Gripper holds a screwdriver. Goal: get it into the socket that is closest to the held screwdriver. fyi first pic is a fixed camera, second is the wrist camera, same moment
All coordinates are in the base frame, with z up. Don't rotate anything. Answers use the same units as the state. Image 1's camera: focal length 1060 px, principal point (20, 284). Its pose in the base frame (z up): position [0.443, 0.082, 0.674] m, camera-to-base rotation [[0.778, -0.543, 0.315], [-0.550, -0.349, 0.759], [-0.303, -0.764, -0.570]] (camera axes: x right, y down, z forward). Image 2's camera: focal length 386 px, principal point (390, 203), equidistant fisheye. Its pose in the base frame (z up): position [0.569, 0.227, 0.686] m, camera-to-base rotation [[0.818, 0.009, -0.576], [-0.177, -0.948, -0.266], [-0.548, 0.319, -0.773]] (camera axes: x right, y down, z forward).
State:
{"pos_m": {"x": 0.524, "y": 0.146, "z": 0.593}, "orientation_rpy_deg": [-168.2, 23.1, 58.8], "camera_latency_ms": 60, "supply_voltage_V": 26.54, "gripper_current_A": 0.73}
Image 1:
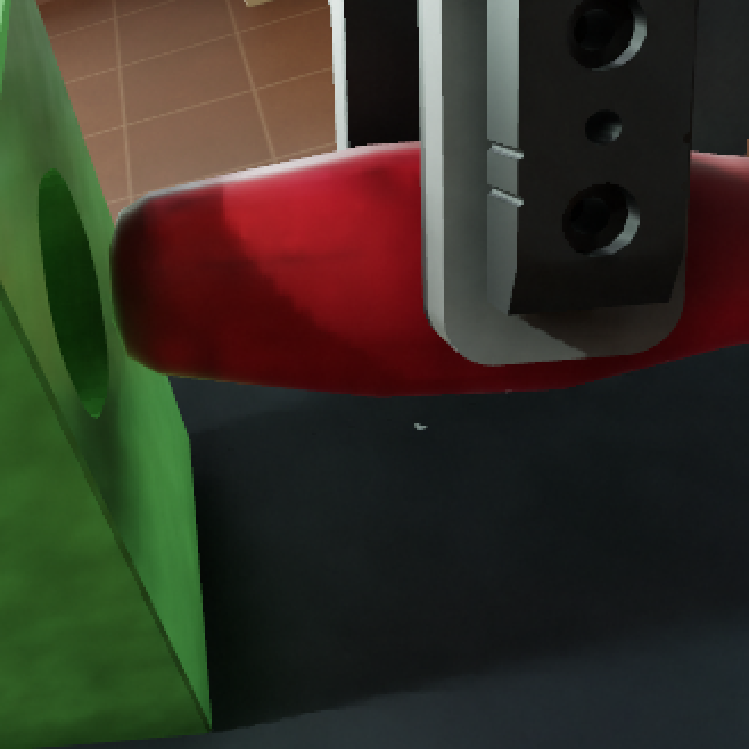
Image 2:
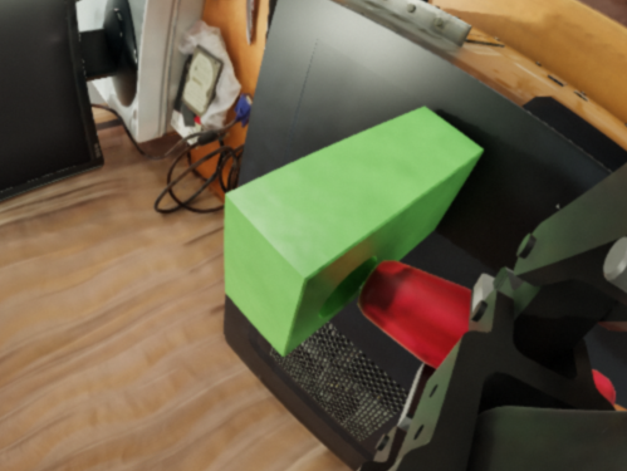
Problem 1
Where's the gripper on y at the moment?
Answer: 0.146 m

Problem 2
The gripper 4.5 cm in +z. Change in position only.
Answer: {"x": 0.000, "y": 0.000, "z": 0.045}

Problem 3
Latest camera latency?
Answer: 60 ms
